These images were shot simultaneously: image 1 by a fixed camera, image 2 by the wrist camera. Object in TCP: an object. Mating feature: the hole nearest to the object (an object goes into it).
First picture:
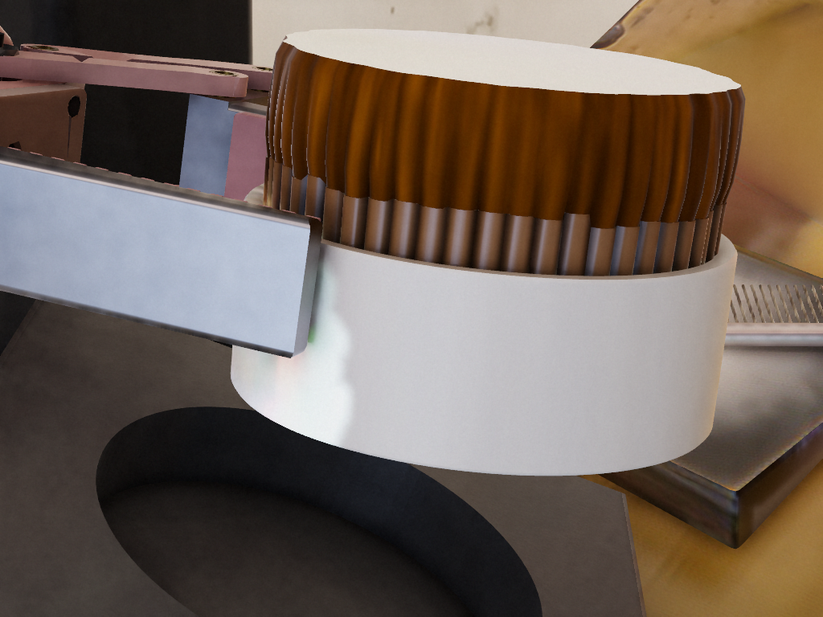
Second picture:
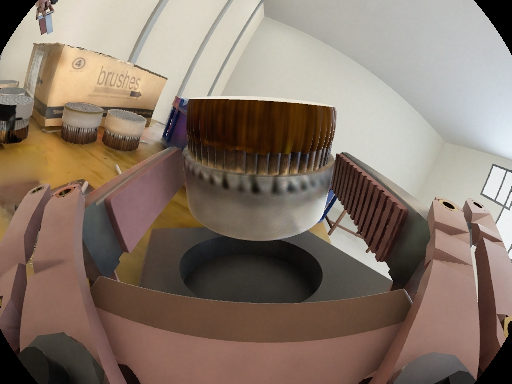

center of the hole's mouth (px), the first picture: x=323, y=535
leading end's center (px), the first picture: x=470, y=392
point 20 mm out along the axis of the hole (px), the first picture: x=363, y=442
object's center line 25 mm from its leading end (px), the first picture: x=485, y=248
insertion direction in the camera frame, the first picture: [-0.37, 0.86, 0.35]
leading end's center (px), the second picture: x=256, y=195
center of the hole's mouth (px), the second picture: x=251, y=262
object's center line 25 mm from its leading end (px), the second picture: x=258, y=155
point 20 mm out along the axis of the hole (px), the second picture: x=253, y=232
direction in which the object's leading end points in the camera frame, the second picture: [-0.05, 0.88, 0.47]
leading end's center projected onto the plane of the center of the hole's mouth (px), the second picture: x=252, y=252
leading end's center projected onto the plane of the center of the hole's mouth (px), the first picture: x=388, y=574

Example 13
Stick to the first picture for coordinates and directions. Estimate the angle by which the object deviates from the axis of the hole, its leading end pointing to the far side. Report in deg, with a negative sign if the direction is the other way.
-5

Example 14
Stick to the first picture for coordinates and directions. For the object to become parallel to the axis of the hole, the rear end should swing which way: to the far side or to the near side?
near side

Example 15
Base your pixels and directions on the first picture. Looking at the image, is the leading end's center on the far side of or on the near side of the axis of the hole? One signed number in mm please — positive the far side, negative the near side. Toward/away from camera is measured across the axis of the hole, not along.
-3.6

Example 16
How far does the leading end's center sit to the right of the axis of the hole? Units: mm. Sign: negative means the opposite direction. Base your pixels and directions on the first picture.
13.3

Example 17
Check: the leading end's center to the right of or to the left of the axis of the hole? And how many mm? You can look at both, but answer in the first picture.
13.3 mm right

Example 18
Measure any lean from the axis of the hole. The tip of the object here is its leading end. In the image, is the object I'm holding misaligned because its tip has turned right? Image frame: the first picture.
Yes

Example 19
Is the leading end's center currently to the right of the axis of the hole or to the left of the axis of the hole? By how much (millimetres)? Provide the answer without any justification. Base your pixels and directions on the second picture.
0.1 mm right
